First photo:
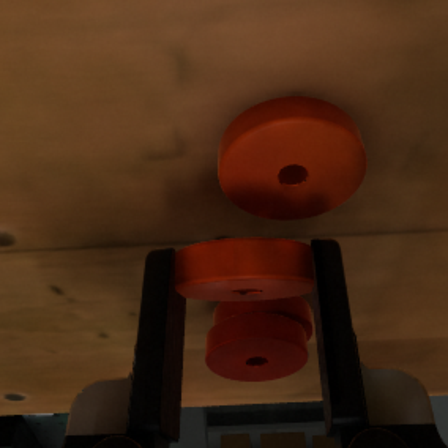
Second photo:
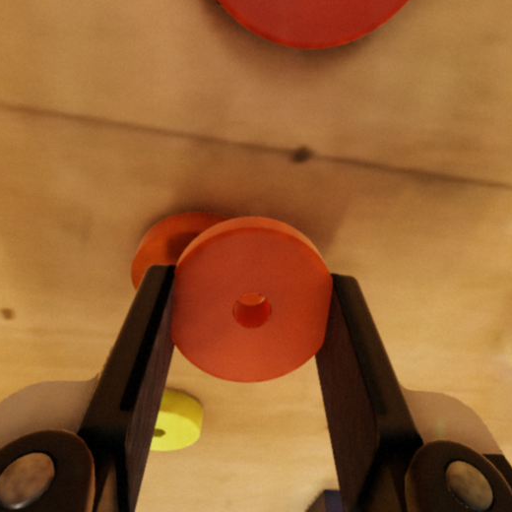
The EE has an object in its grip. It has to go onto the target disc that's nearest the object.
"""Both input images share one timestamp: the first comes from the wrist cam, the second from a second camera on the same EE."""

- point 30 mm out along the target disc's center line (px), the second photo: (176, 392)
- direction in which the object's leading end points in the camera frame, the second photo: [-0.09, -0.23, 0.97]
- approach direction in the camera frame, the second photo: [-0.01, -0.57, 0.82]
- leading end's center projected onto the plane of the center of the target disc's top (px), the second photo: (253, 252)
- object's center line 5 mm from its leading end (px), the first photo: (245, 274)
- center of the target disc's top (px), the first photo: (292, 175)
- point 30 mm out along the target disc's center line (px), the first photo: (307, 281)
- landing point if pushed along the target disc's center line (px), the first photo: (243, 214)

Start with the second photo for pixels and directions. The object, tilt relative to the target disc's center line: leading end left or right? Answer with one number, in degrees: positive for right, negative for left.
-1

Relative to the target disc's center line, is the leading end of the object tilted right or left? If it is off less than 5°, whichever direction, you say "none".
none
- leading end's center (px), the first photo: (244, 254)

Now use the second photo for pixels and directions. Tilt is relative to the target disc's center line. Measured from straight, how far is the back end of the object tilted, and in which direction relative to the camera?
22°, toward the camera

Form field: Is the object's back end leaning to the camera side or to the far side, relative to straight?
The back end leans 22° to the camera side.
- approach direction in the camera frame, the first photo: [-0.03, -0.67, 0.74]
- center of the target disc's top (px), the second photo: (199, 284)
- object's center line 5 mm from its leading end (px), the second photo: (251, 300)

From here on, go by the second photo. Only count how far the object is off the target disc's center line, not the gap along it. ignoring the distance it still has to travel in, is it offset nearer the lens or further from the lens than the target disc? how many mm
nearer the lens, 15 mm
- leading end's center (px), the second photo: (251, 290)
